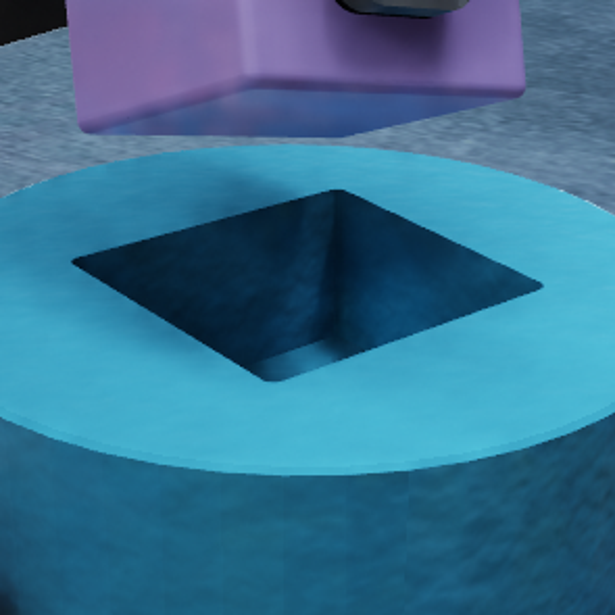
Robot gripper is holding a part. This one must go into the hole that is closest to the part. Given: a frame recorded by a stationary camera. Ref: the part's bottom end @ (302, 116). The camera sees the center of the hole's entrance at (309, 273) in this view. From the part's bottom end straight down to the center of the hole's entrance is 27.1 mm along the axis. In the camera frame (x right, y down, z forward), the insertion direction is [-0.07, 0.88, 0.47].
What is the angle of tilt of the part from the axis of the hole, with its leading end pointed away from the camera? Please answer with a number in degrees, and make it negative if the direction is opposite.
-26

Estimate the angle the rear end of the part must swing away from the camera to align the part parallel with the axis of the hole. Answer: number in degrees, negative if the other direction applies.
-26

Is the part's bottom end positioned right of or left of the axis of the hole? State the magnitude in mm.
1.2 mm left

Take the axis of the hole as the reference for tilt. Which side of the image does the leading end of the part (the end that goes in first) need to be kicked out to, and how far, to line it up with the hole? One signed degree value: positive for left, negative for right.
5°

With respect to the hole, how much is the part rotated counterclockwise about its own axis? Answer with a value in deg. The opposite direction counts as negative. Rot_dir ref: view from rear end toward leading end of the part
-2

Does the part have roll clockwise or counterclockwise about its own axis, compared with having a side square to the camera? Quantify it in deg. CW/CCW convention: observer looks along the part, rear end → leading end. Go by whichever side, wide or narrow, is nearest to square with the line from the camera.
35 degrees counterclockwise
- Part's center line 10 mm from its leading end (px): (296, 52)
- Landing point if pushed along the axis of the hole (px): (302, 274)
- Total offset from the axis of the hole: 1.3 mm
